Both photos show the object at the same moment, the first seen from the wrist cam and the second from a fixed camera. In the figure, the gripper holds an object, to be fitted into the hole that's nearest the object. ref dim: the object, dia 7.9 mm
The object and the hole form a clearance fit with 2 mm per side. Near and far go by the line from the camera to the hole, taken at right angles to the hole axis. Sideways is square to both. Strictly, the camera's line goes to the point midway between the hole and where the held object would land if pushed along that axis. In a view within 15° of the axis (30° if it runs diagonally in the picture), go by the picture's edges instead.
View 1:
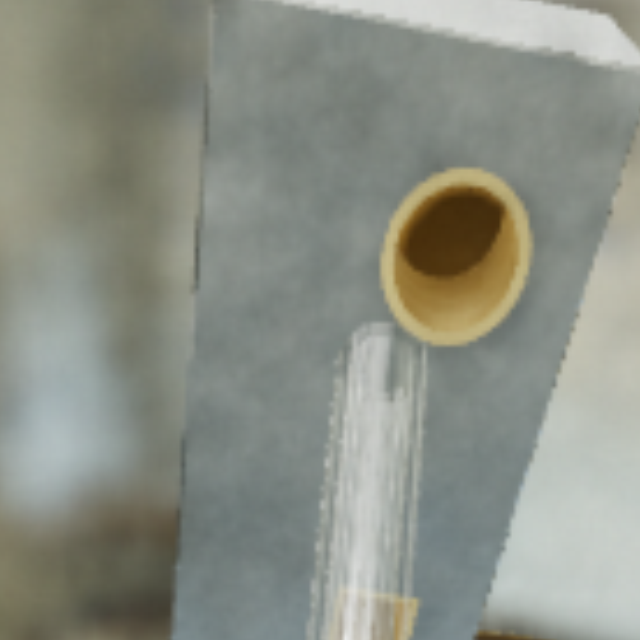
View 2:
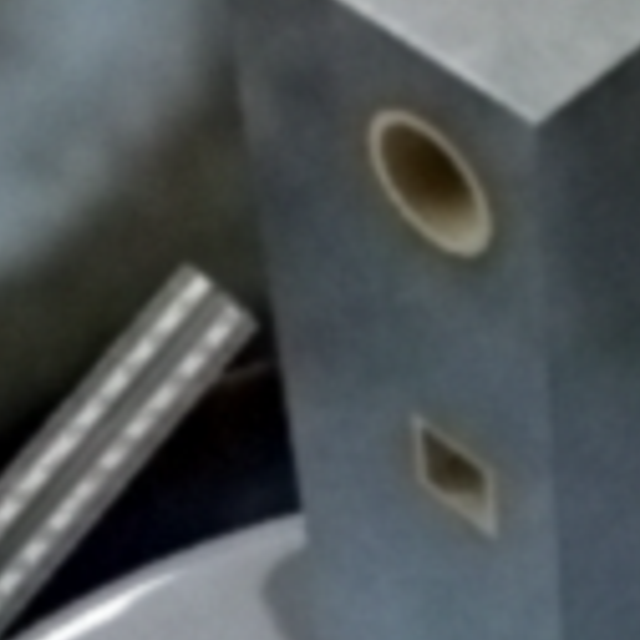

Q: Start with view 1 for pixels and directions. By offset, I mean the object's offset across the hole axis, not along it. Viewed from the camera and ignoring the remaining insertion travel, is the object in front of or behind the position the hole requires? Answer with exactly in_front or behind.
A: behind

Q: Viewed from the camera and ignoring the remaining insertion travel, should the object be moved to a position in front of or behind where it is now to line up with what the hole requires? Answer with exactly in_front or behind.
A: in_front

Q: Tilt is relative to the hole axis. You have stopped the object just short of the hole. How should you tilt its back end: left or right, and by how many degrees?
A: Right, 7°

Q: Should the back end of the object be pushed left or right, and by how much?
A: Right, 7°

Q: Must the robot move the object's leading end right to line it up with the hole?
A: Yes

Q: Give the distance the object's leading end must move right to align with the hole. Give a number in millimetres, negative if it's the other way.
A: +7.2

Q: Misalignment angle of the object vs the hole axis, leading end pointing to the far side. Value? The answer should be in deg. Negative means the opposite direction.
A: -21
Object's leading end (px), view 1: (383, 362)
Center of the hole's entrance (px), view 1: (455, 261)
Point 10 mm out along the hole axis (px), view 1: (460, 296)
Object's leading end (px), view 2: (222, 293)
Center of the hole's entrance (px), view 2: (428, 183)
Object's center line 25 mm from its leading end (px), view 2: (18, 533)
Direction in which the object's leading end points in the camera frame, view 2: [0.64, -0.73, 0.23]
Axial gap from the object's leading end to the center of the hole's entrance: 18.0 mm
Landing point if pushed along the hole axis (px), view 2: (379, 176)
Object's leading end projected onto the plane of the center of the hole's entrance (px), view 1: (382, 293)

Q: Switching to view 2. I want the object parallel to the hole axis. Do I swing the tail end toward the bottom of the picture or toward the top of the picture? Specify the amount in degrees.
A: Up, 13 deg

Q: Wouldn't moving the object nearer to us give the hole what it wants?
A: Yes

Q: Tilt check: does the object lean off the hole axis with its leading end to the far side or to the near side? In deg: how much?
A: Near side, 18 deg
